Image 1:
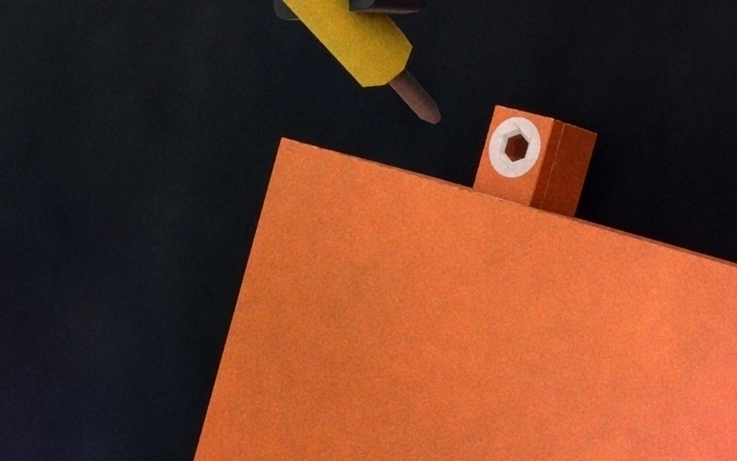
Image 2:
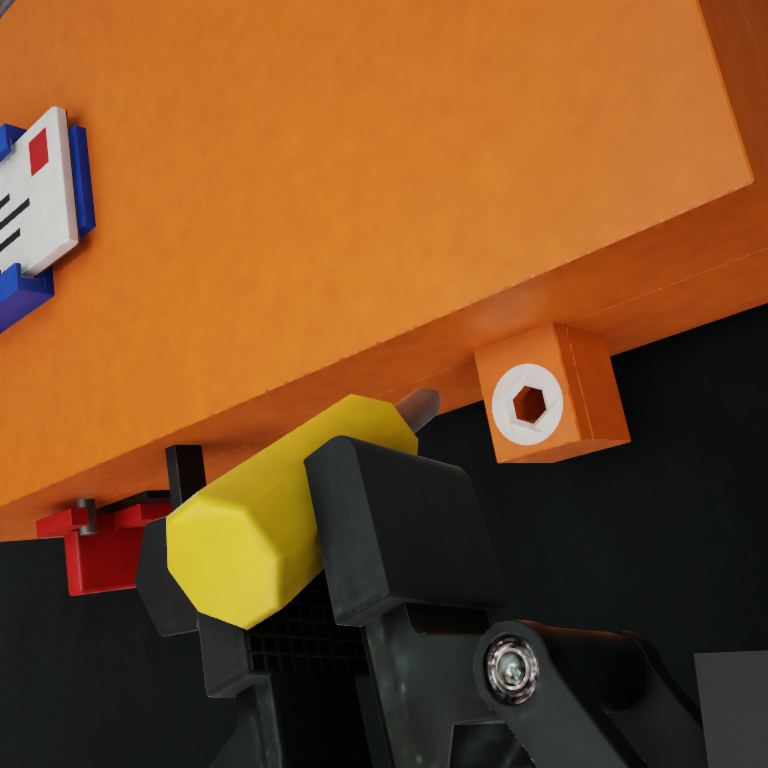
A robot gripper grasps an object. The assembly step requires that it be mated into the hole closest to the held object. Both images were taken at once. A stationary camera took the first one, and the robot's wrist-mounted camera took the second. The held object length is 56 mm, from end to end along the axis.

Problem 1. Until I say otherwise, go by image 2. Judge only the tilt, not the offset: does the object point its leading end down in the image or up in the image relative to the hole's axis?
up

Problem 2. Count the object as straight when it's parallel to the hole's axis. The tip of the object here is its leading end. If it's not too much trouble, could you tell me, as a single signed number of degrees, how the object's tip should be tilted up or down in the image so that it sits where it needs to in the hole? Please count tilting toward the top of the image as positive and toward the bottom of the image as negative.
-19.4°

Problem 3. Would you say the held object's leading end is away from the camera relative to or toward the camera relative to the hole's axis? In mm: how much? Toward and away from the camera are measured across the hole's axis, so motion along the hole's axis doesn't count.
toward, 2 mm

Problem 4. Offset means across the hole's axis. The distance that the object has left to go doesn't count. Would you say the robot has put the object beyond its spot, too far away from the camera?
No

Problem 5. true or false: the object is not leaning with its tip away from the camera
false
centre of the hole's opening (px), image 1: x=514, y=147
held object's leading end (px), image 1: x=436, y=120
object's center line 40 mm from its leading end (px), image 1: x=340, y=12
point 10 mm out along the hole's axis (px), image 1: x=491, y=140
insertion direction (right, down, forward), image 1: [0.62, 0.13, 0.77]
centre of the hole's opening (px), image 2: x=526, y=404
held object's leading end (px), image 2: x=434, y=395
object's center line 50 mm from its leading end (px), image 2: x=252, y=539
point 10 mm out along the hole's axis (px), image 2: x=496, y=401
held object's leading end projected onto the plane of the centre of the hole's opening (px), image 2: x=535, y=405
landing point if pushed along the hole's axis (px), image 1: x=509, y=142

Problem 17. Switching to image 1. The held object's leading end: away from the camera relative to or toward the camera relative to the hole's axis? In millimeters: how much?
away, 2 mm

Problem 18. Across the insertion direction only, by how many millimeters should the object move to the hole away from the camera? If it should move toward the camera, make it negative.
-2 mm

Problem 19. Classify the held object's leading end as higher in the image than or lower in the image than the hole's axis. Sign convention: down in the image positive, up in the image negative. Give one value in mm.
-1

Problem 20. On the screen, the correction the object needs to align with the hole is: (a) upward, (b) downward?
(b) downward
